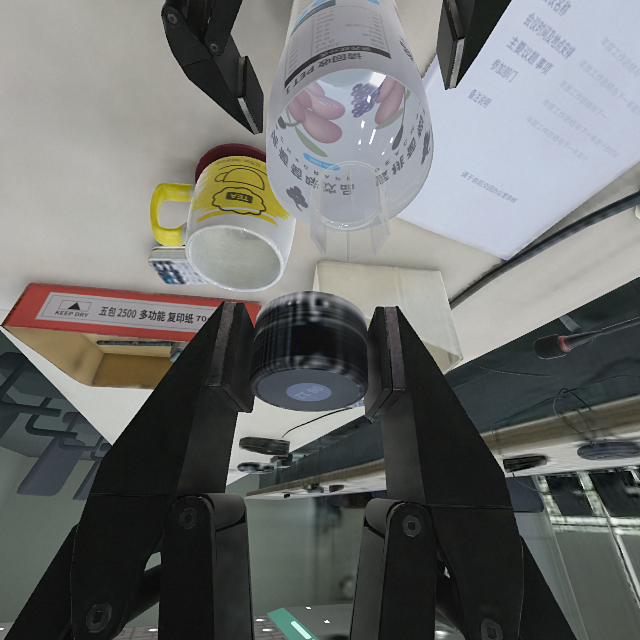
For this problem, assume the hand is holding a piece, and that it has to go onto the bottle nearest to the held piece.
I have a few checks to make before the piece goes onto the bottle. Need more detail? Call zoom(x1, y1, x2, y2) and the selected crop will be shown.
zoom(220, 120, 560, 460)
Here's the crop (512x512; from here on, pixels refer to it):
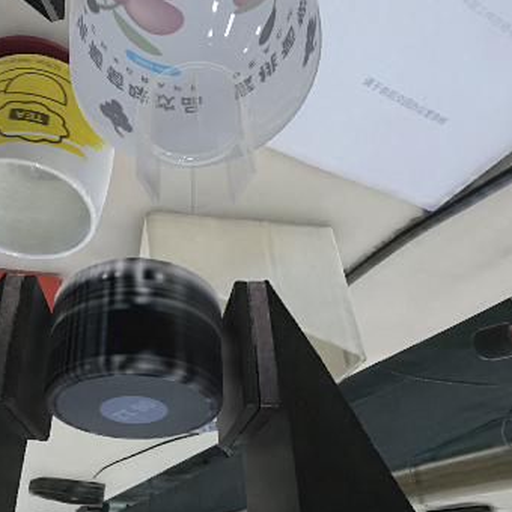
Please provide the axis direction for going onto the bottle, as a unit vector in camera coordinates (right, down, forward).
[0.02, -0.85, 0.52]
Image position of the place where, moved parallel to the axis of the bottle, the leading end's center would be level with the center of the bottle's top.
(141, 190)
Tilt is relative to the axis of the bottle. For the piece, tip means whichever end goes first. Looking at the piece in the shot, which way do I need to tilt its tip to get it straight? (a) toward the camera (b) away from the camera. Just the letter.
a
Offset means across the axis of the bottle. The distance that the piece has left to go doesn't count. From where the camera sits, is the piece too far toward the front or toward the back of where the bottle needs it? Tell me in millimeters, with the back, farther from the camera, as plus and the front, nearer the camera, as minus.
+4.7 mm
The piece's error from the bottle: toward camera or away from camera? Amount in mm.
Away from camera, 4.7 mm.
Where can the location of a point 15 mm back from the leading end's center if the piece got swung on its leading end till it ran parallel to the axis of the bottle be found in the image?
(134, 384)
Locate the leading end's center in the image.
(137, 311)
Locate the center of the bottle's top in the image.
(195, 174)
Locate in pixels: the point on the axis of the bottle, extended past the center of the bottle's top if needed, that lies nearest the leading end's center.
(201, 298)
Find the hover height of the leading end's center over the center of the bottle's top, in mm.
32.0
